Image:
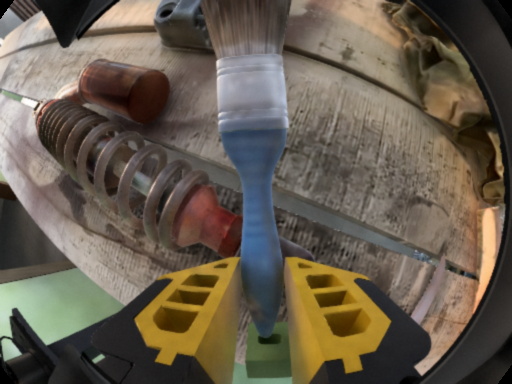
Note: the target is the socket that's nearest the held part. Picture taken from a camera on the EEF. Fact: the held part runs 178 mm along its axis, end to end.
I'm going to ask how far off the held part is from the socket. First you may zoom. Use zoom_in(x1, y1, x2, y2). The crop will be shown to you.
zoom_in(230, 260, 330, 360)
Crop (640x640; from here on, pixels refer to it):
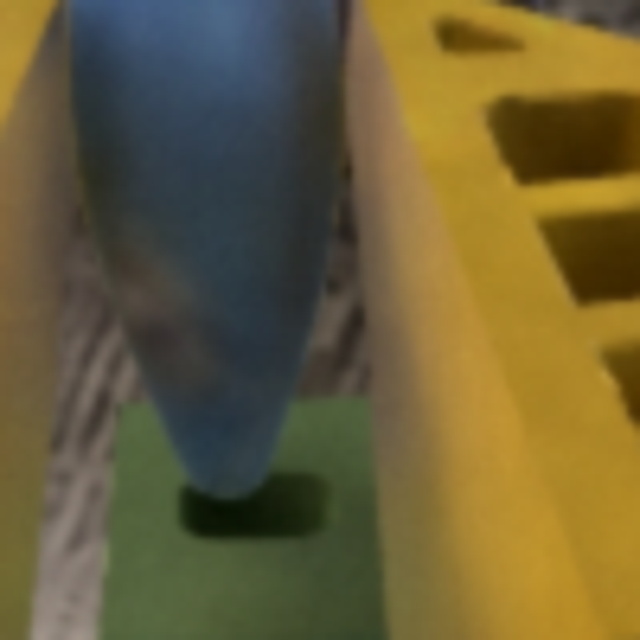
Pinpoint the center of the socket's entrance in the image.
(256, 505)
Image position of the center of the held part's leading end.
(227, 490)
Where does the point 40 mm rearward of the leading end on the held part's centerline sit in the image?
(206, 106)
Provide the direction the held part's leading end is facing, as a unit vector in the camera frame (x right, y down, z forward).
[0.06, 0.99, 0.13]
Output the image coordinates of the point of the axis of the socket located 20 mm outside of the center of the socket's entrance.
(255, 354)
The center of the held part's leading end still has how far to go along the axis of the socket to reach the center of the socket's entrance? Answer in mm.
4.7 mm
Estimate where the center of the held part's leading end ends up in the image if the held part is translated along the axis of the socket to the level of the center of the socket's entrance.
(228, 522)
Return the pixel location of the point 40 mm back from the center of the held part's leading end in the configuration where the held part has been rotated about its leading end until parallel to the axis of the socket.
(217, 126)
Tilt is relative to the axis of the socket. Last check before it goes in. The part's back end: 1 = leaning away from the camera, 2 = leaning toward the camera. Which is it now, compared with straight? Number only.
1
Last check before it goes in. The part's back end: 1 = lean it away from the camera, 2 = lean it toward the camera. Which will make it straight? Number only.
2
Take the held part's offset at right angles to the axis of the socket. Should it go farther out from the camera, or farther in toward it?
Farther out from the camera, 2.0 mm.
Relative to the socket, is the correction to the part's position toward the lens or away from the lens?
Away from the lens
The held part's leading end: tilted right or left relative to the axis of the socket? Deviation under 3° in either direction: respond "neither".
neither
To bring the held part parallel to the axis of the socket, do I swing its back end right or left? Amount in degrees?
right, 1°
